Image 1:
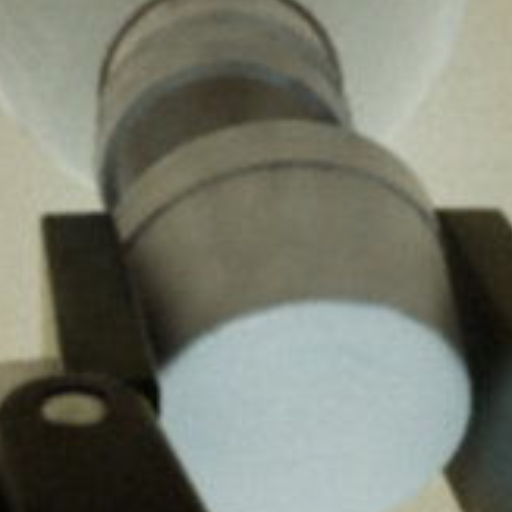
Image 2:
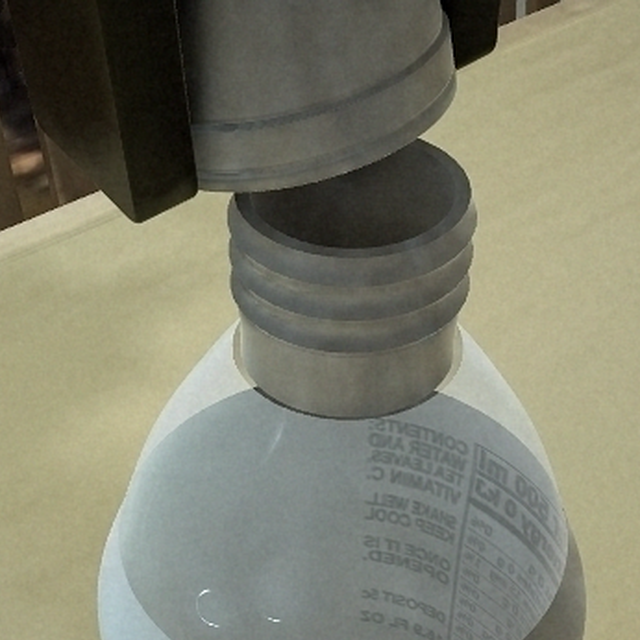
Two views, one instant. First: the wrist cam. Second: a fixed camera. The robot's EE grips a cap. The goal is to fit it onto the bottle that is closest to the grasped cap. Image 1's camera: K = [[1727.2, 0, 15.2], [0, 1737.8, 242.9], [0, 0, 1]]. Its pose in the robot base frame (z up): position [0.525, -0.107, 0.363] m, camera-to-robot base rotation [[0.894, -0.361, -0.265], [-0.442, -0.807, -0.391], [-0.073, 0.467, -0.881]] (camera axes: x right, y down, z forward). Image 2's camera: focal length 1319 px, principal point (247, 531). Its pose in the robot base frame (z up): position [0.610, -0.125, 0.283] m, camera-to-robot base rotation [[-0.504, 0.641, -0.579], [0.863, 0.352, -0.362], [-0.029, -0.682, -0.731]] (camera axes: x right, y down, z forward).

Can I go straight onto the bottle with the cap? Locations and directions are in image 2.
No. Swing the cap's tail end 12 degrees right and 6 degrees towards the camera, pivoting on its leading end. Move the cap 5.8 mm right and 1.4 mm towards the camera. Then guide it straight on.
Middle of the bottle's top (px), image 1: (226, 177)
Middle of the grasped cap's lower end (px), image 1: (266, 256)
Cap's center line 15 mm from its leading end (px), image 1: (290, 363)
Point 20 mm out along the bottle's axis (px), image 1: (234, 274)
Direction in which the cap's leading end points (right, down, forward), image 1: [-0.03, -0.64, 0.77]
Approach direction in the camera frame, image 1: [0.07, -0.47, 0.88]
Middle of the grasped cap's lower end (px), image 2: (296, 115)
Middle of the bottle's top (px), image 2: (351, 188)
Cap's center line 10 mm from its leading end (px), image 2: (276, 19)
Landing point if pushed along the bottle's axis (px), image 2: (296, 180)
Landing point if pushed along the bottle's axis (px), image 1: (262, 220)
